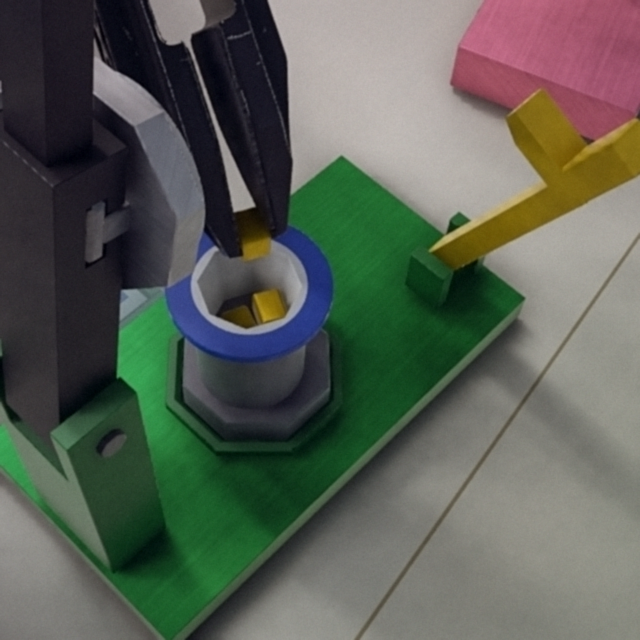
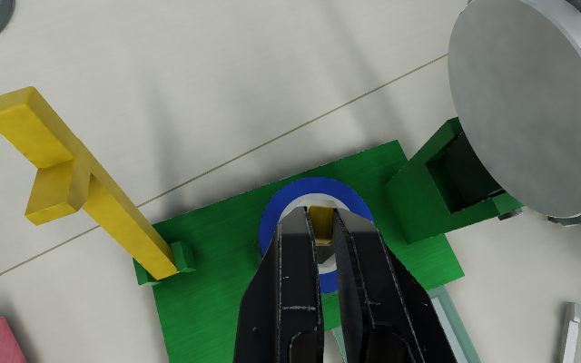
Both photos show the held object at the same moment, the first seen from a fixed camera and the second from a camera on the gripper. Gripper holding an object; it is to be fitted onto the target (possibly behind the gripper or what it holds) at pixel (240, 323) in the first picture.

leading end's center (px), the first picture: (250, 242)
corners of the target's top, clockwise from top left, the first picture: (219, 312), (245, 302), (262, 333), (235, 344)
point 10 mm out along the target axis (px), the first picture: (239, 304)
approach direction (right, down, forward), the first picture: [-0.05, 0.51, 0.86]
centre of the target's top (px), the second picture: (324, 231)
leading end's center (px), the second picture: (318, 226)
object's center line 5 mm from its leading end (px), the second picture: (320, 224)
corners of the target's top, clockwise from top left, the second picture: (314, 218), (333, 218), (333, 244), (314, 244)
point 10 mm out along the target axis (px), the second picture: (326, 227)
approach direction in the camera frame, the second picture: [0.01, 0.29, 0.96]
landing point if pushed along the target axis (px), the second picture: (313, 238)
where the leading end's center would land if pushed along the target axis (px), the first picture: (251, 308)
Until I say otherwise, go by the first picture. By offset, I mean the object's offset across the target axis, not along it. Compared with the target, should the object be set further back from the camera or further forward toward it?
Further forward
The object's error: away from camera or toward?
Away from the camera.
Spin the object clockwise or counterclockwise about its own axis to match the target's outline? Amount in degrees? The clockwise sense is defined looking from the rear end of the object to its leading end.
counterclockwise, 6°
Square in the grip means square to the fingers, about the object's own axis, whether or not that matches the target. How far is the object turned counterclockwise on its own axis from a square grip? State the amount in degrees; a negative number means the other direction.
-7
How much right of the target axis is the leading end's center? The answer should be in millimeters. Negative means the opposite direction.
3.1
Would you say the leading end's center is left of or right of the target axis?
right
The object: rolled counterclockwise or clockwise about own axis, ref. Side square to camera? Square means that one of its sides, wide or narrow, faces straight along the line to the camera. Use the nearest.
counterclockwise
